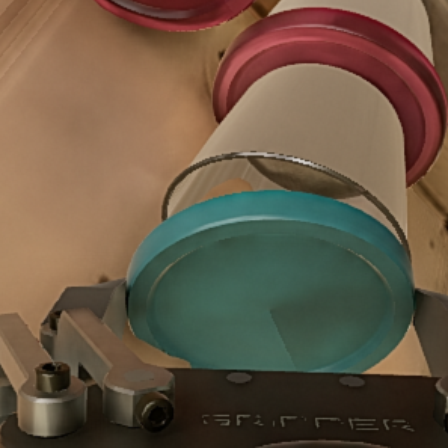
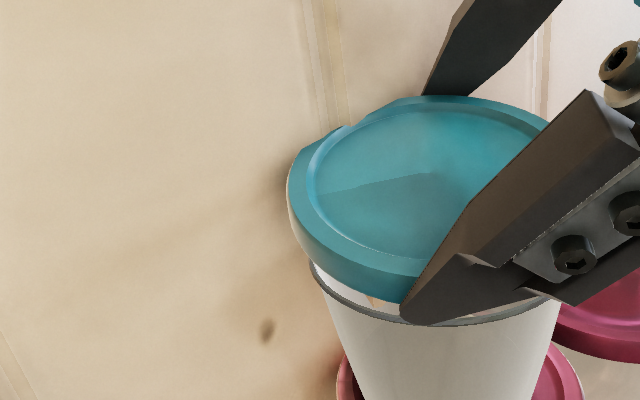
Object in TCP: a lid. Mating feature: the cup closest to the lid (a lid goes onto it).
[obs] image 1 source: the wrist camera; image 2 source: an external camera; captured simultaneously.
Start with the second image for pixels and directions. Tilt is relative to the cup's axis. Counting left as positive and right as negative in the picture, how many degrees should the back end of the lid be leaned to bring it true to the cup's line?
3°

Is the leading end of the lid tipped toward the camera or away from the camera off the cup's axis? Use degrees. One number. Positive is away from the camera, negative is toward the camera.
16

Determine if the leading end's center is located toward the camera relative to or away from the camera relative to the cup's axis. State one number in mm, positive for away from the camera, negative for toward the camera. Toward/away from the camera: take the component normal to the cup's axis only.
-0.5

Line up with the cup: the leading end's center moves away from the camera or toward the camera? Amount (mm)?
0.5 mm away
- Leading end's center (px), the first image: (269, 292)
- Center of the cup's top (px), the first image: (281, 248)
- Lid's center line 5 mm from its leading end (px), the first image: (269, 306)
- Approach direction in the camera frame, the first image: [0.28, -0.69, 0.66]
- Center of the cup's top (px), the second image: (433, 238)
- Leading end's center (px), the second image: (429, 190)
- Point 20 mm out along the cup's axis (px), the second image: (430, 176)
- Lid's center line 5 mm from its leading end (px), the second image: (429, 176)
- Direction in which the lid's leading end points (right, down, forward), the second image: [0.14, 0.75, 0.64]
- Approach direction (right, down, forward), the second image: [0.15, 0.90, 0.40]
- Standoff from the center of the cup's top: 16.0 mm
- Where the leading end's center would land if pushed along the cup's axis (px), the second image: (432, 239)
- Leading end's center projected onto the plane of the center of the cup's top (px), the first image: (282, 249)
